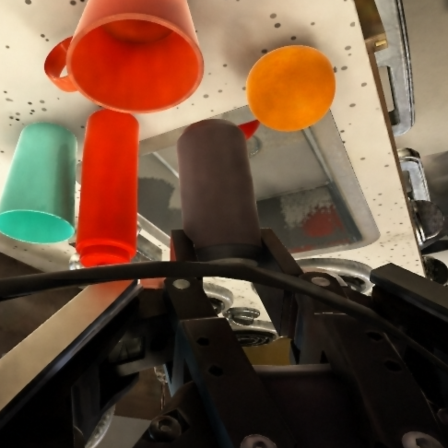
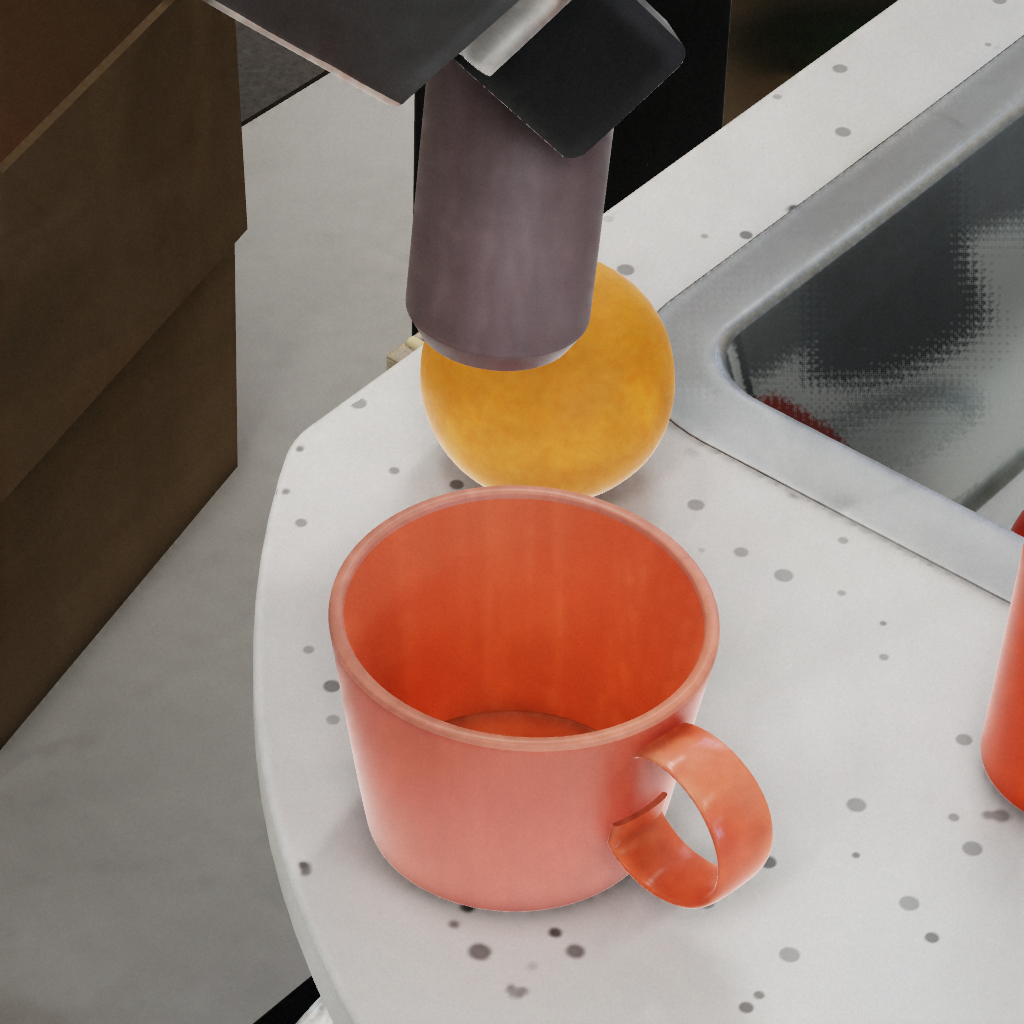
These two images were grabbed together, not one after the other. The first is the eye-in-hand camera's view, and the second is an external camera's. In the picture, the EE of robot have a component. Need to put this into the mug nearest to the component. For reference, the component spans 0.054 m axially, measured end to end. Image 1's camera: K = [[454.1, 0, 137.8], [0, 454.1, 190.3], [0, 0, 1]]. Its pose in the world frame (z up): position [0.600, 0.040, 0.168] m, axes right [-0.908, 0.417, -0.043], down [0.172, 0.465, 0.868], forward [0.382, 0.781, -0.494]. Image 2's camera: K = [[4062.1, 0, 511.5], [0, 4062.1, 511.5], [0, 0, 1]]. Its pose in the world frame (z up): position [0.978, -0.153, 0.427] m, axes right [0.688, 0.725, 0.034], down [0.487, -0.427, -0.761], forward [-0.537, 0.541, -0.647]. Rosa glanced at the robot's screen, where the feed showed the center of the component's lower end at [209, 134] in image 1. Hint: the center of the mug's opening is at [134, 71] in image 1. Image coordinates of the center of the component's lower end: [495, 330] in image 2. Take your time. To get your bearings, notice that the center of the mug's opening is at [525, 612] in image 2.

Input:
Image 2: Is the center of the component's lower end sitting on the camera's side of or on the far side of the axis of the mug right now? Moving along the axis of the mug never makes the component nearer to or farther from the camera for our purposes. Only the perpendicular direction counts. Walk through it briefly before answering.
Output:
Image 2: leading end at [495, 330], mug at [525, 612]
Image 1: leading end at [209, 134], mug at [134, 71]
Let g be the gap along the axis, d the offset away from image 2's camera, and s the offset to the right in image 2
s ≈ -6.3 mm
In image 2 it looks 41.7 mm out along the axis: 0.75 g + 0.67 d = 41.7
In image 1 it looks 31.6 mm across the axis (right is positive): 0.95 d - 0.3 s = 31.6
Solving: g = 27.7 mm, d = 31.3 mm
Answer: far side

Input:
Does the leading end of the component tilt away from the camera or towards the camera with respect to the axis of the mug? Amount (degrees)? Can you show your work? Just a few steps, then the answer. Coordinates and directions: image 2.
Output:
If it were straight, the component would be seen about 52° from end-on
It's seen about 58° from end-on
Its rear end leans 58 - 52 = 6° away from the camera, so its leading end points towards the camera
Answer: 6° towards

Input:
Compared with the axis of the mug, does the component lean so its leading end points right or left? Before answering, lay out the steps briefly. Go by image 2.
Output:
Leading end at [495, 330]
30 mm back along its center line: [514, 153]
If it were straight, that would be at [501, 165]
The difference has a component of 12.3 px right
At about 6.94 px/mm, that's 12.3 / 6.94 = 1.8 mm
Its rear end leans asin(1.8 / 30) = 3° that way, so its leading end points left
Answer: left

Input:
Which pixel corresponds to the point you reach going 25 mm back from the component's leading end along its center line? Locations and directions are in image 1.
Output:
[216, 191]

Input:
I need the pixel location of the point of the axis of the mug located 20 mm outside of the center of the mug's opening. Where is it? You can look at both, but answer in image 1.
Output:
[132, 107]

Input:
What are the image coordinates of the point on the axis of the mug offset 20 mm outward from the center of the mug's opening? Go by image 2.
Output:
[530, 509]

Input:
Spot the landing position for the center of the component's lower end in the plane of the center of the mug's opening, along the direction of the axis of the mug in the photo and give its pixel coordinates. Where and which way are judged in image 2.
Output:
[489, 475]

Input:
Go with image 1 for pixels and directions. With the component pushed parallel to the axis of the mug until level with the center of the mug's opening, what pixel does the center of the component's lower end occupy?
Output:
[207, 81]

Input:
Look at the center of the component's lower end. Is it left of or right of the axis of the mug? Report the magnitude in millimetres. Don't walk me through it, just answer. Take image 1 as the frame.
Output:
31.0 mm right

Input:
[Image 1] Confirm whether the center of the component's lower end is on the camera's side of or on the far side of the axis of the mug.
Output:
far side

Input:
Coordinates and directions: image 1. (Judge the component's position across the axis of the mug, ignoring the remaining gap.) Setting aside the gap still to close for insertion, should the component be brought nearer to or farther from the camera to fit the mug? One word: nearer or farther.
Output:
nearer
